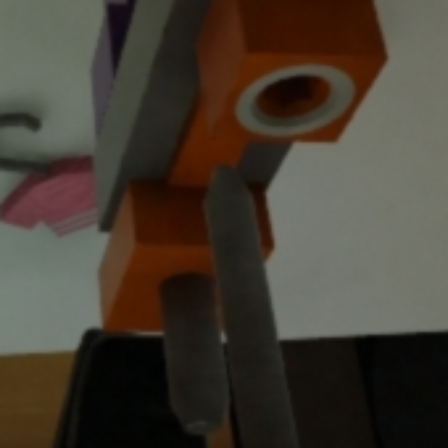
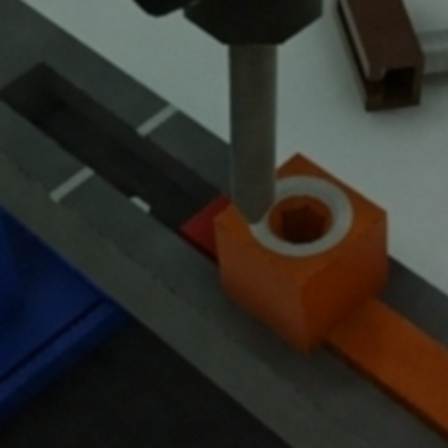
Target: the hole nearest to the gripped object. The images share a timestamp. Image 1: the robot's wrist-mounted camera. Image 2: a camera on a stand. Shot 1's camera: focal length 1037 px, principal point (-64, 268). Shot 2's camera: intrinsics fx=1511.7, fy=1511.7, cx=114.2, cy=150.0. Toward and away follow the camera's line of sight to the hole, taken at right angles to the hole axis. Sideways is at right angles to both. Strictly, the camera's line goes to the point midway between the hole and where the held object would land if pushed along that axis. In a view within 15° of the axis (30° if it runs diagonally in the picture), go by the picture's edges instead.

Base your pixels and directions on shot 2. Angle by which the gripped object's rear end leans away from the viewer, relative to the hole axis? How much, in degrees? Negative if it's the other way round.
-0.9
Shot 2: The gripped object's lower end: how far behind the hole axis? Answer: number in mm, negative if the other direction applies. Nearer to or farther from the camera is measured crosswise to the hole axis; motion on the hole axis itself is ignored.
-8.1
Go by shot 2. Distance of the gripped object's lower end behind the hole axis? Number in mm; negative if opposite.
-8.1
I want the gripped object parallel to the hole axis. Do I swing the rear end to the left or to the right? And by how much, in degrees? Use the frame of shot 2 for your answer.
3.7° left
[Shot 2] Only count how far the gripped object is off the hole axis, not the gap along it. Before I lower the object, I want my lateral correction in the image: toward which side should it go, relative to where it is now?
The right.
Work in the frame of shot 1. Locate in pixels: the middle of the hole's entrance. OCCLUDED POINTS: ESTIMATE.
(294, 102)
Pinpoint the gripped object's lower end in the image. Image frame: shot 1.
(222, 166)
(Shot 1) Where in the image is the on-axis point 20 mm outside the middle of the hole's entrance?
(320, 232)
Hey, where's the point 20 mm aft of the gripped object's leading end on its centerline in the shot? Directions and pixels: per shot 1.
(246, 309)
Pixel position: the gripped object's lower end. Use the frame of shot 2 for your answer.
(253, 219)
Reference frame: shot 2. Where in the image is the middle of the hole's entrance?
(299, 215)
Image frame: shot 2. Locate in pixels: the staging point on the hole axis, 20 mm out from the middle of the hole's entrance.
(292, 119)
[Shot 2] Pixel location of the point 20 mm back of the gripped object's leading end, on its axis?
(253, 120)
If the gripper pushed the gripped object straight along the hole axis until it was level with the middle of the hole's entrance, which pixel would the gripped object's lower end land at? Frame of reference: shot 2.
(258, 262)
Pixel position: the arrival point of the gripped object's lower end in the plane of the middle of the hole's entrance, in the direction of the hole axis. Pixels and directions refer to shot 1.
(213, 108)
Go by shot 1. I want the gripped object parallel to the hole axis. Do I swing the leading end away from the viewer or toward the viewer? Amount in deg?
3.7° away
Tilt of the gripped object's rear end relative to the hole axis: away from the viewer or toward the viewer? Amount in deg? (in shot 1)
3.7° away
